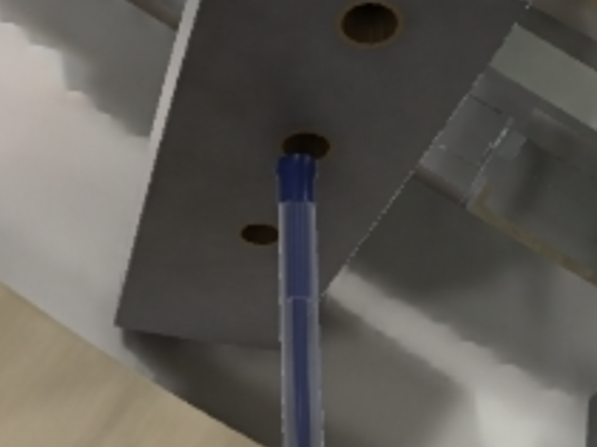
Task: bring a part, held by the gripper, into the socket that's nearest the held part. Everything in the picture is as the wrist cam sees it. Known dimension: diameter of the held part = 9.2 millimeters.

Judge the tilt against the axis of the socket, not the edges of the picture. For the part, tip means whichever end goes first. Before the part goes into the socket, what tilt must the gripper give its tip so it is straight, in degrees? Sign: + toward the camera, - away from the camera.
-15.5°

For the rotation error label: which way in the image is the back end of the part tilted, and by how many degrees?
Right, 1.6°

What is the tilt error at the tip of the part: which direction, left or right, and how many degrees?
Left, 1.6°

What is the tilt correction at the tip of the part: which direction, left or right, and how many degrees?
Right, 1.6°

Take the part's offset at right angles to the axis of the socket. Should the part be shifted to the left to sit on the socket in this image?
No

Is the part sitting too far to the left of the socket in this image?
Yes

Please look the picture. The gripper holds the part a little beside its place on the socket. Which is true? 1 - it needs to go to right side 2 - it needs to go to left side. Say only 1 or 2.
1

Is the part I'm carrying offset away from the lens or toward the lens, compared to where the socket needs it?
It's offset toward the lens.

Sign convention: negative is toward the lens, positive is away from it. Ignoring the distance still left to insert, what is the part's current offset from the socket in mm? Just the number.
-2
